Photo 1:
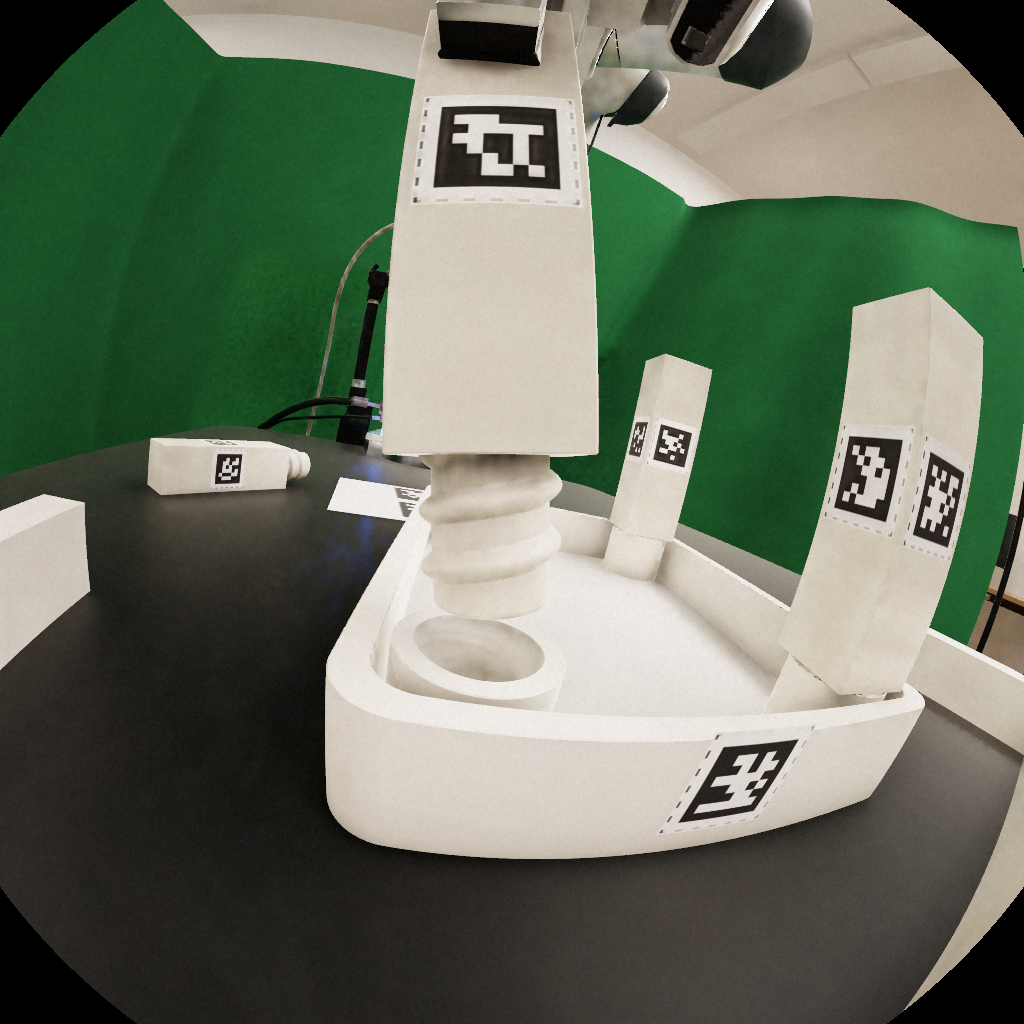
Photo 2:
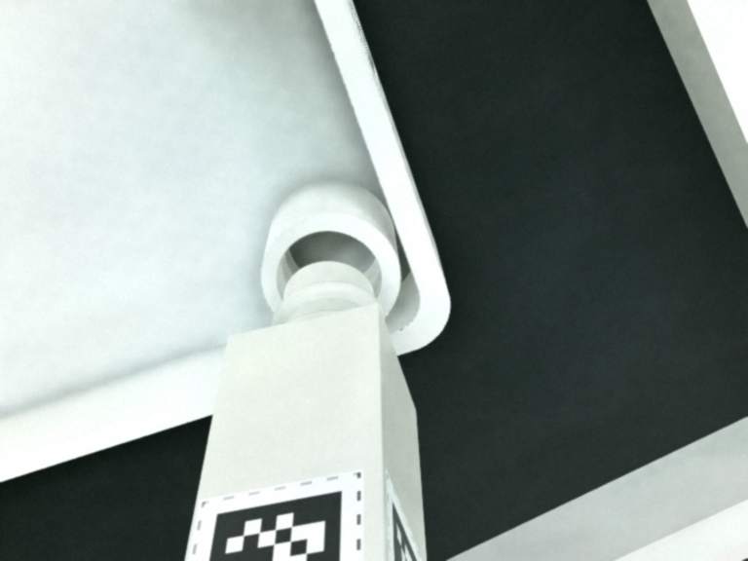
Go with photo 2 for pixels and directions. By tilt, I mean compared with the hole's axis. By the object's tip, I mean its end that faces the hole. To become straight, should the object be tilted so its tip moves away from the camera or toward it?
It should be tilted so its tip moves away from the camera.
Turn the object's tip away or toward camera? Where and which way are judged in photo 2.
away
